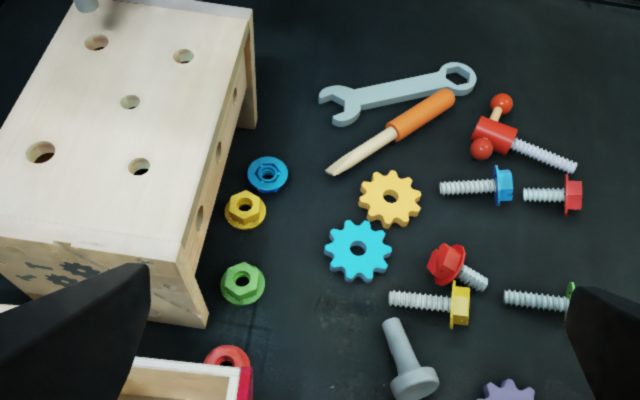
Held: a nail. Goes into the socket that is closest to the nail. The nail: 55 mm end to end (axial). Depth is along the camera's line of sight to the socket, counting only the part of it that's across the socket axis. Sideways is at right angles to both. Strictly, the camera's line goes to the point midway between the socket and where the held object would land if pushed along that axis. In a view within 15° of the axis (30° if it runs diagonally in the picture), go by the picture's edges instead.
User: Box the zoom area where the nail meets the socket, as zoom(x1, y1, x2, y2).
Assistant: zoom(40, 0, 140, 100)
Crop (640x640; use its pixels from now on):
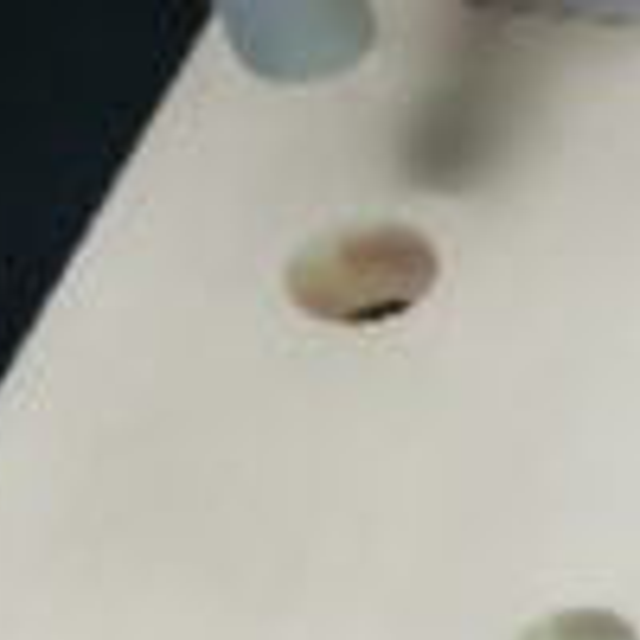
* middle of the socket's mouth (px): [361, 270]
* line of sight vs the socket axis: 49.7°
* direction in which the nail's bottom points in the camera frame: [0.00, 0.55, 0.83]
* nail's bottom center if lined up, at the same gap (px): [282, 61]
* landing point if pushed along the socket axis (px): [386, 249]
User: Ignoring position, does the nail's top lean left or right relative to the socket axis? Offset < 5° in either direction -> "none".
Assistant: none
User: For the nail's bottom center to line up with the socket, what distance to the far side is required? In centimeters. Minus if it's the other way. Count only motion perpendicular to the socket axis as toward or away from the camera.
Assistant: -0.23
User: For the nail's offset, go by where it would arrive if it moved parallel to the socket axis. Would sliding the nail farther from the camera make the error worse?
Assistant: Yes
